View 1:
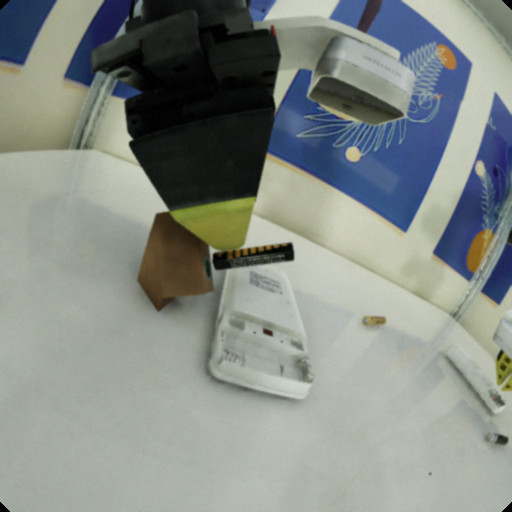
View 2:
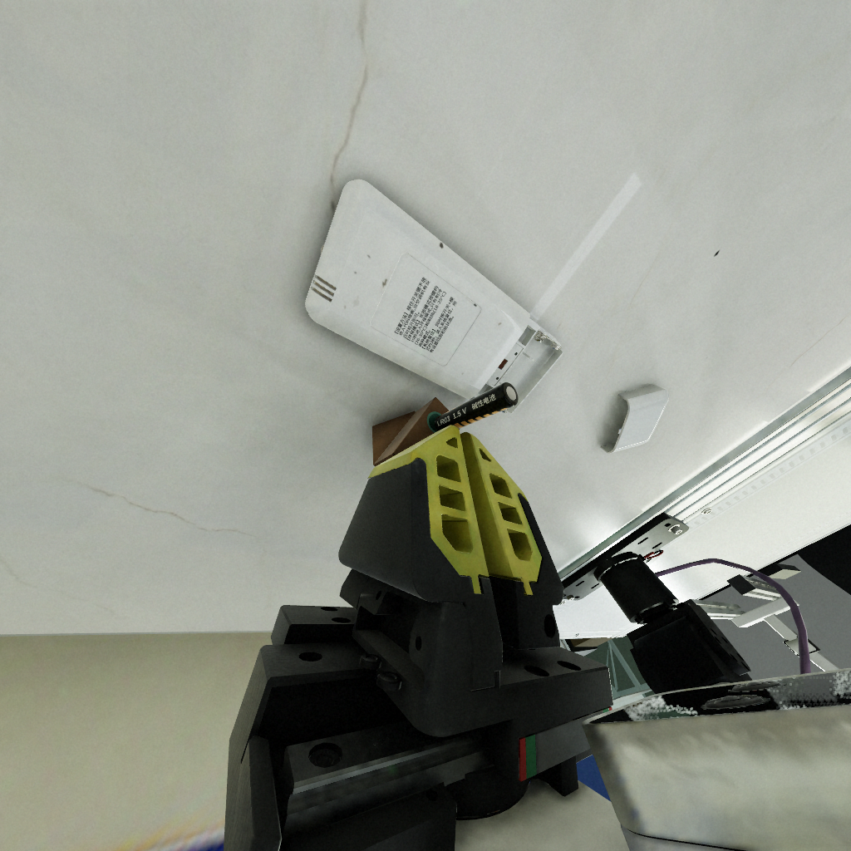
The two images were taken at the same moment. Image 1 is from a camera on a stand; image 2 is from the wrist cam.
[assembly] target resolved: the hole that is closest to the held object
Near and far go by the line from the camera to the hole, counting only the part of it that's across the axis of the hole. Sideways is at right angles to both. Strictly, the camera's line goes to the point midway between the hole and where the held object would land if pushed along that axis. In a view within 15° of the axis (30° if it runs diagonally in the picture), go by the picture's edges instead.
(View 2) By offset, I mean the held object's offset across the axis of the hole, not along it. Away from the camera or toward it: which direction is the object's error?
Toward the camera.

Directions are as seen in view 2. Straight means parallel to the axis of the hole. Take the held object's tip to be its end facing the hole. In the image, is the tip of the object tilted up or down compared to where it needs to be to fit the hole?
up

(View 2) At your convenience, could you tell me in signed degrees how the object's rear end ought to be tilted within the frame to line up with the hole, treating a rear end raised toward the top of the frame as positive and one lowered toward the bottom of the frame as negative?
+4°

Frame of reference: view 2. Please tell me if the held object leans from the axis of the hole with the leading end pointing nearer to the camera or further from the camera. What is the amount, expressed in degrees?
Nearer, 1°

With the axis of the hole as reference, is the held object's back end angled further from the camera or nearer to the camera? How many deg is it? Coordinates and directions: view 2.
Further, 1°

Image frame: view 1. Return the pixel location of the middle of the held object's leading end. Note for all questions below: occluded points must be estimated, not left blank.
(212, 261)

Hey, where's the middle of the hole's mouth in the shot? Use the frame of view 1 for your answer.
(207, 268)

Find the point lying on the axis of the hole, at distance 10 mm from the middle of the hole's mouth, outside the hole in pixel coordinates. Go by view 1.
(225, 266)

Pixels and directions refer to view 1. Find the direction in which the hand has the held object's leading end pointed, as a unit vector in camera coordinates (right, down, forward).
[-0.99, 0.13, 0.09]

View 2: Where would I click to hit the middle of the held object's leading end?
(440, 426)

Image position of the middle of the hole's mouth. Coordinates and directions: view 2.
(437, 422)

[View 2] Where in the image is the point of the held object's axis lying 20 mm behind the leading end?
(467, 413)

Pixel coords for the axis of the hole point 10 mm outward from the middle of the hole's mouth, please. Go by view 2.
(448, 416)

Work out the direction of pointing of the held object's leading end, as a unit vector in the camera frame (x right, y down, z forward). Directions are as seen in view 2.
[-0.58, 0.29, 0.76]

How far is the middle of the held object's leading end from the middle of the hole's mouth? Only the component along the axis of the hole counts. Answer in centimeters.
0.36 cm

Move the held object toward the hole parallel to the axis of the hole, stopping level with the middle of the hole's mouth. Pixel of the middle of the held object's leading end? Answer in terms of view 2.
(436, 428)

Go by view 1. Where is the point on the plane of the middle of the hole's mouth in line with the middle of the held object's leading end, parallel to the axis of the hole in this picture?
(206, 262)

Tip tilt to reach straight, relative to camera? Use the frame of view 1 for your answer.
4° toward the camera.

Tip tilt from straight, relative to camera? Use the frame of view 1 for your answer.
4° away from the camera.
